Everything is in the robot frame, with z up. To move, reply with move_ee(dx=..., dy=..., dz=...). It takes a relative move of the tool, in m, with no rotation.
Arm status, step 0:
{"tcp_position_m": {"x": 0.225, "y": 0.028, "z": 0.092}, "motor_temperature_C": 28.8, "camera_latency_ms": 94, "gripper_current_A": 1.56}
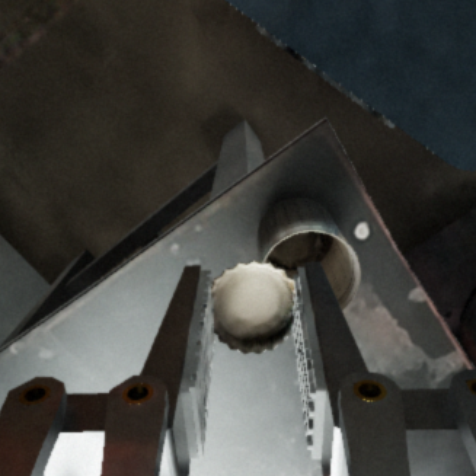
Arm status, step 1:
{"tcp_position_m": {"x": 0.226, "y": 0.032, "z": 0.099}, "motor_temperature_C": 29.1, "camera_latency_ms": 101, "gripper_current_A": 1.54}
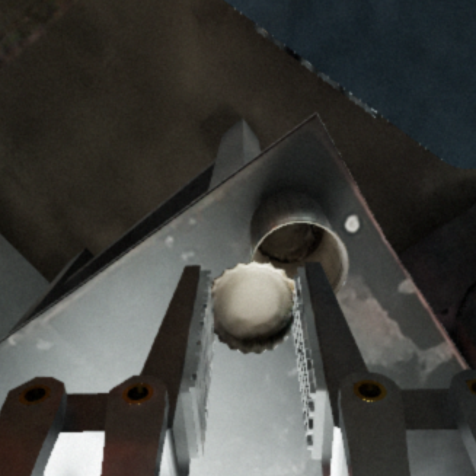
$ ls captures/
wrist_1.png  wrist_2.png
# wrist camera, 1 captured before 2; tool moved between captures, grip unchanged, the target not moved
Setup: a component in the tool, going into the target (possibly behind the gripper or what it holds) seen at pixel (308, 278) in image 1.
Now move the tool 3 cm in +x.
move_ee(dx=0.030, dy=0.000, dz=0.000)

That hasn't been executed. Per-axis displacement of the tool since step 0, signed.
{"x": 0.001, "y": 0.004, "z": 0.007}

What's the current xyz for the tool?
{"x": 0.226, "y": 0.032, "z": 0.099}
